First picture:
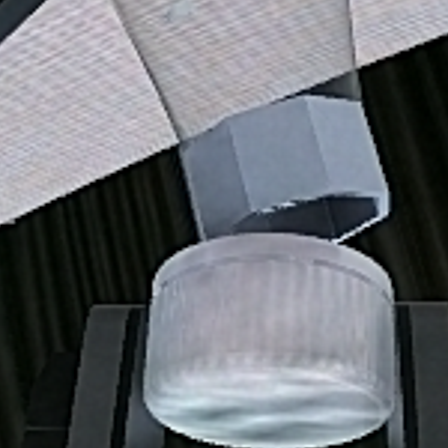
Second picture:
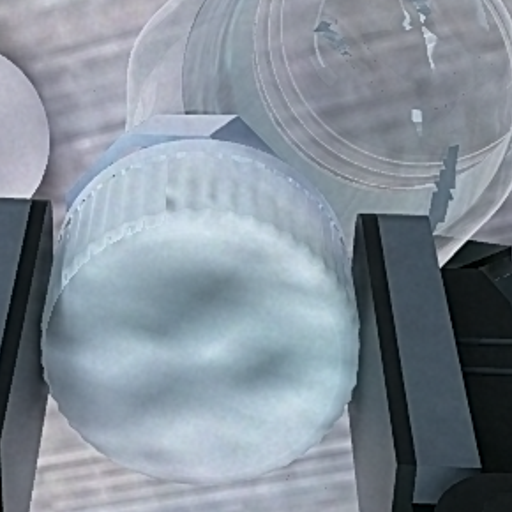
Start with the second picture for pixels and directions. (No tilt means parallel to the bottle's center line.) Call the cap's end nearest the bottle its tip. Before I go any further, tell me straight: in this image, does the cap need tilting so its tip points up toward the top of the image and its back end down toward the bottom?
No
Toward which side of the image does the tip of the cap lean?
Left
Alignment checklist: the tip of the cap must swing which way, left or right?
right
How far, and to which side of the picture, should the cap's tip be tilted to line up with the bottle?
14° to the right
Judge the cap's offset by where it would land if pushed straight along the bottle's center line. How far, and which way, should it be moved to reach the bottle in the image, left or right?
5.8 mm left
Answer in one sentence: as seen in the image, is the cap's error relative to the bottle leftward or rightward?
Its error is rightward.
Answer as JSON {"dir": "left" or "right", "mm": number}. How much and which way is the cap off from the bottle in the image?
{"dir": "right", "mm": 5.8}
